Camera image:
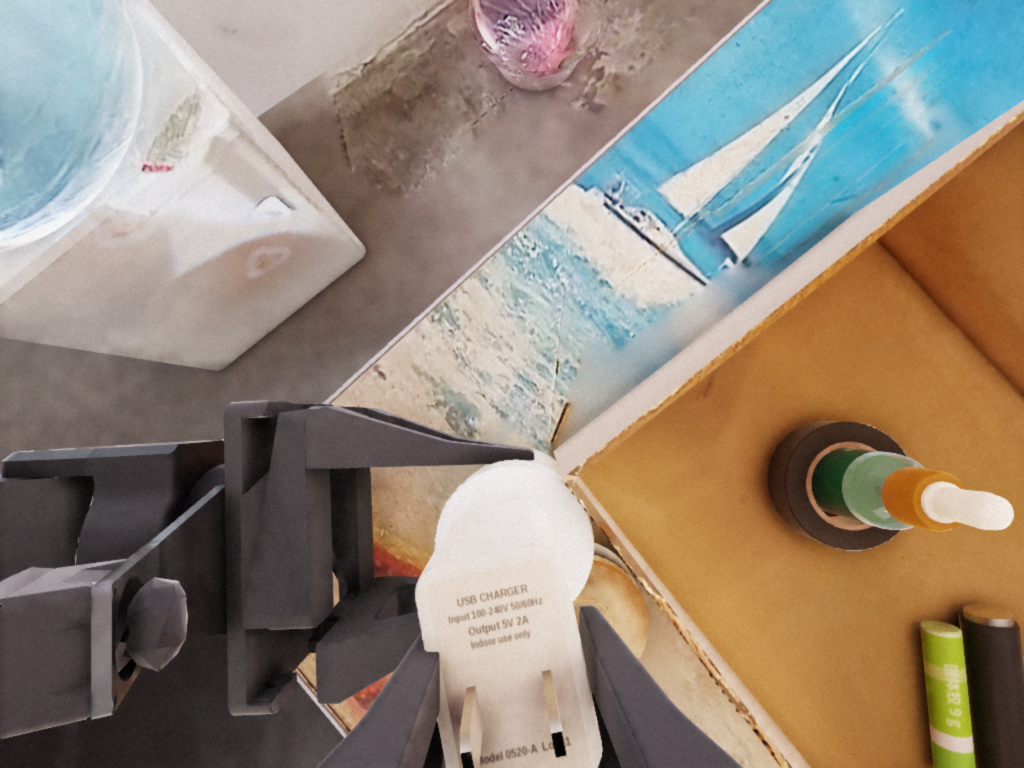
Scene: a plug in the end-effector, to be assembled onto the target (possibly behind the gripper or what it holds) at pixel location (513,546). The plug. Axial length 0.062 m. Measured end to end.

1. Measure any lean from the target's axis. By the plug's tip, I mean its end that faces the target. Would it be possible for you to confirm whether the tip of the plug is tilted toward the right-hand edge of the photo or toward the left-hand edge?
It is tilted toward the left-hand edge.
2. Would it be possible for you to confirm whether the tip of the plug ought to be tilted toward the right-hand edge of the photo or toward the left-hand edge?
It ought to be tilted toward the right-hand edge.
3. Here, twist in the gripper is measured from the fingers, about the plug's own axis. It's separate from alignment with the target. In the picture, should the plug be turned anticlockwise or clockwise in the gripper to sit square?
clockwise
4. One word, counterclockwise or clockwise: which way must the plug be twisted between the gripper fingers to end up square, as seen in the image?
clockwise
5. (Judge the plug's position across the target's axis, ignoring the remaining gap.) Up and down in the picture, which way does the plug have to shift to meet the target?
Up
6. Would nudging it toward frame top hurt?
No
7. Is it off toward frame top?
No
